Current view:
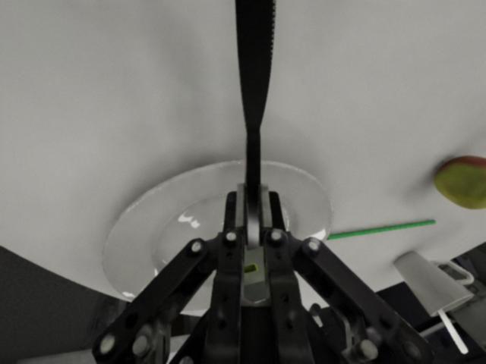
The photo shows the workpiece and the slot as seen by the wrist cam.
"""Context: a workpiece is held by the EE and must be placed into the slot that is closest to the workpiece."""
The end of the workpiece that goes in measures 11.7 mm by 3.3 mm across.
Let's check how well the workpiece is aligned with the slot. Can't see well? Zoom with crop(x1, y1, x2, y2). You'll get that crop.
crop(210, 210, 310, 310)
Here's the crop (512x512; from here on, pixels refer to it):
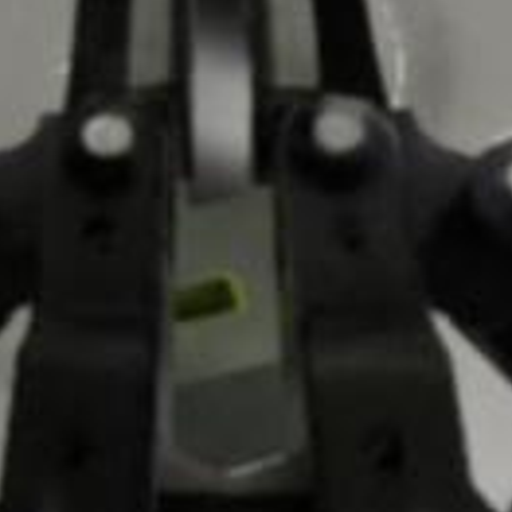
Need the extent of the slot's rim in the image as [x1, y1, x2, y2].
[151, 276, 239, 327]
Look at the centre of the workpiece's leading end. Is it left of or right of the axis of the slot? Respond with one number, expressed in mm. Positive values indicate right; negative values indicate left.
-0.1
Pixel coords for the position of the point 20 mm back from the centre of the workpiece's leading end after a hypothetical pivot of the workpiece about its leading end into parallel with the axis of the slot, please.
[230, 122]
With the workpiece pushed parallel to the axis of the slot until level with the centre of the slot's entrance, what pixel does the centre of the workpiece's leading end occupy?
[194, 300]
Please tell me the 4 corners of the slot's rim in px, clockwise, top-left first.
[151, 292], [227, 276], [239, 309], [161, 327]
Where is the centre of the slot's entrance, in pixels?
[195, 300]
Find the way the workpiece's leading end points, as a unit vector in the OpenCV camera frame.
[0.03, 0.80, 0.60]
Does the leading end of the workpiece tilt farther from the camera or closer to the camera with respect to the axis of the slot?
farther
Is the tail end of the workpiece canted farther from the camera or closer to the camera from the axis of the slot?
closer
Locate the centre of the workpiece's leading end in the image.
[215, 195]
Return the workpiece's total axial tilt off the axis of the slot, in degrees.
7
